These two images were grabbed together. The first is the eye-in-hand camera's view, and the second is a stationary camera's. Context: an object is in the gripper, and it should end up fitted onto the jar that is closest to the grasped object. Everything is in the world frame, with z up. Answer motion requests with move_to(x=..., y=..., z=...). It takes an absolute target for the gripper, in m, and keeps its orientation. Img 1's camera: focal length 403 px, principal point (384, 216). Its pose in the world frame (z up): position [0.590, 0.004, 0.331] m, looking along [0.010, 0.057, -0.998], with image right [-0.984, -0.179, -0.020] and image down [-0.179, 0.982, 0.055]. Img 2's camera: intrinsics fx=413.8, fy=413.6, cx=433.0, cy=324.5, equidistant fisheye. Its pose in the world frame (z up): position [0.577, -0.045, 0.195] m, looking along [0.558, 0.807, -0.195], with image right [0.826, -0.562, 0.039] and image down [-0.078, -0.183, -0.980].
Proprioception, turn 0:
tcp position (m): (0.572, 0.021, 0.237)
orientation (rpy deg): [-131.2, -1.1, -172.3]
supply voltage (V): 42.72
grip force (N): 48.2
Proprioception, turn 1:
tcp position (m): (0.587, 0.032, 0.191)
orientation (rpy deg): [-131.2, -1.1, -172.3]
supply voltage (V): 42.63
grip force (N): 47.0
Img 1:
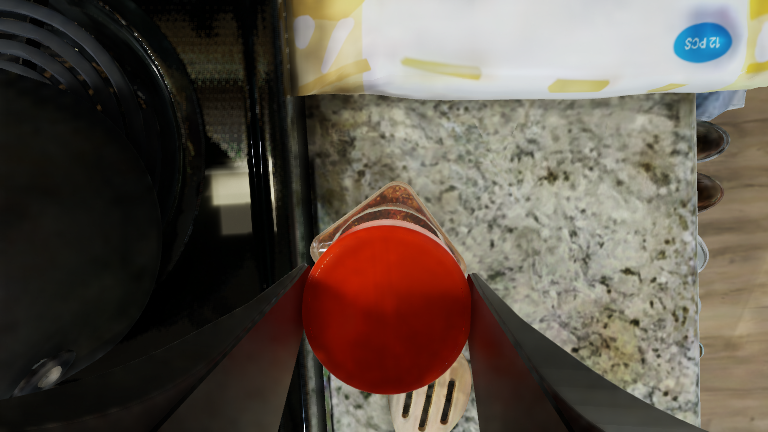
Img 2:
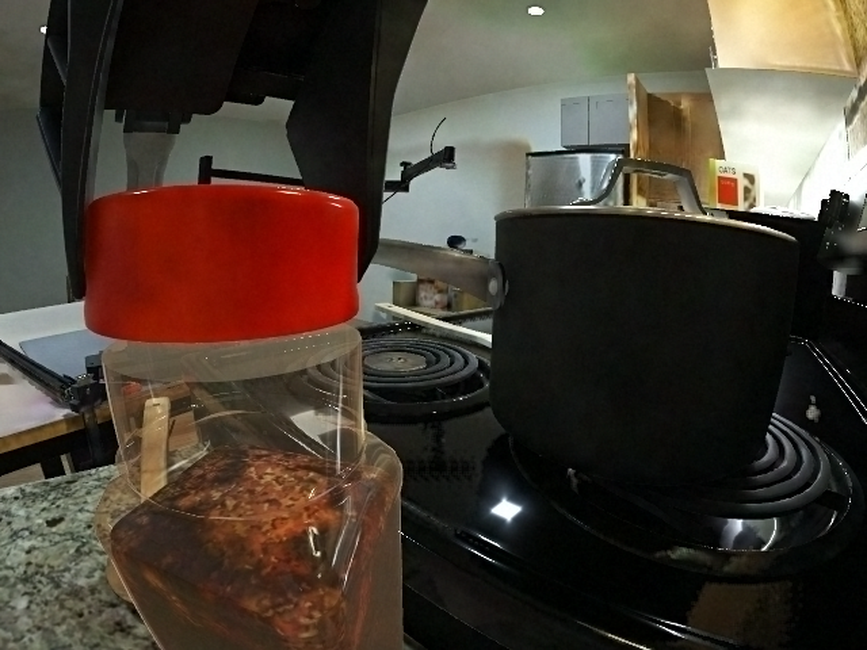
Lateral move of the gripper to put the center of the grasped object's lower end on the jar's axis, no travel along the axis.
move_to(x=0.588, y=0.025, z=0.191)
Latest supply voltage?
42.63 V
